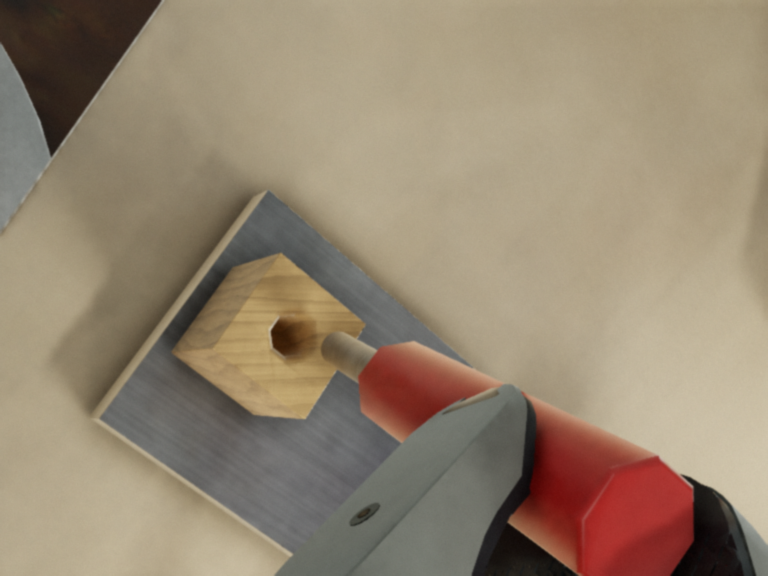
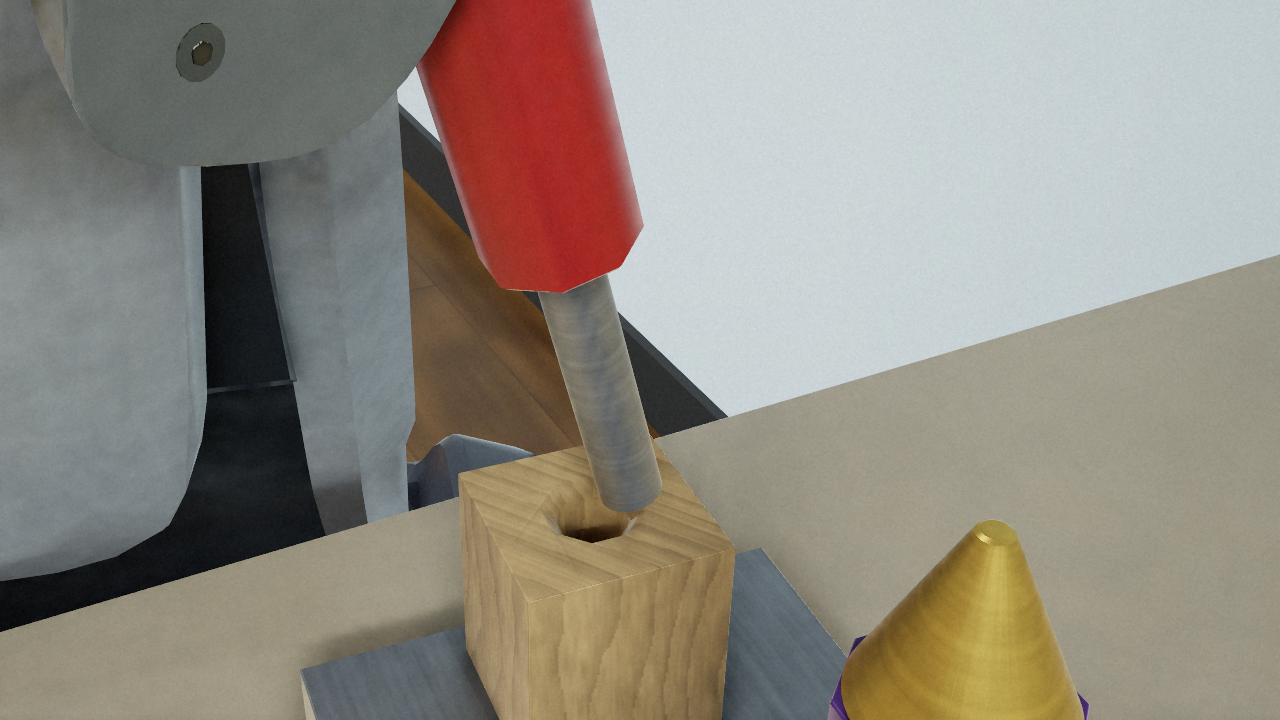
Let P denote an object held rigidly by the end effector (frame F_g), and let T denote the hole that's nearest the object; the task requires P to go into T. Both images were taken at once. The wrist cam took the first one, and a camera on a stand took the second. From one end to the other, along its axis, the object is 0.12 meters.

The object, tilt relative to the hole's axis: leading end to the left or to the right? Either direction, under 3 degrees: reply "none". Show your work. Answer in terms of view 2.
Leading end at [631, 492]
50 mm back along its center line: [542, 176]
If it were straight, that would be at [643, 141]
The difference has a component of 99.3 px to the left
At about 8.89 px/mm, that's 99.3 / 8.89 = 11.2 mm
Its rear end leans asin(11.2 / 50) = 13° that way, so its leading end points to the right
Final answer: right

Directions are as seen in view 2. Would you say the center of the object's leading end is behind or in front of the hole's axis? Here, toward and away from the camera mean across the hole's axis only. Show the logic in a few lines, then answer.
View 2: leading end at [631, 492], hole at [592, 508]
View 1: leading end at [336, 348], hole at [293, 335]
Let g be the gap along the axis, d the offset away from view 2's camera, and s the offset to the right in view 2
s ≈ 5.2 mm
In view 2 it looks 2.3 mm out along the axis: 0.79 g + 0.61 d - 0.01 s = 2.3
In view 1 it looks 4.1 mm across the axis (down is positive): -0.91 d - 0.41 s = 4.1
Solving: g = 8.3 mm, d = -6.8 mm
Final answer: in front

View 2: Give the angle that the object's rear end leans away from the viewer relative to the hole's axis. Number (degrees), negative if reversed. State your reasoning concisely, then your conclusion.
If it were straight, the object would be seen about 53° from end-on
It's seen about 46° from end-on
Its rear end leans 53 - 46 = 7° toward the viewer, so its leading end points away from the viewer
Final answer: -7
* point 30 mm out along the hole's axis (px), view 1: [348, 330]
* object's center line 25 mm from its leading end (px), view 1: [372, 369]
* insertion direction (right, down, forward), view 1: [-0.49, 0.09, 0.87]
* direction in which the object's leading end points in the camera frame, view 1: [-0.37, -0.13, 0.92]
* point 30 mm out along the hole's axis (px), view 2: [595, 323]
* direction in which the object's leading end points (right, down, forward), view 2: [0.19, 0.76, 0.62]
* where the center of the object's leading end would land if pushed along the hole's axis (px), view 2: [630, 541]
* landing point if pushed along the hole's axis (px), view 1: [322, 349]

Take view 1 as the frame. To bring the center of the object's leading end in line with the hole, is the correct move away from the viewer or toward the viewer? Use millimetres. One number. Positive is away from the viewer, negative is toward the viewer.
-7.7

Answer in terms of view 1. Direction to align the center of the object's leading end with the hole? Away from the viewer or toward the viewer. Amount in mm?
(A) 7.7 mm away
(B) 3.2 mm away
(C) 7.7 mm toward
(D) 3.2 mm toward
C
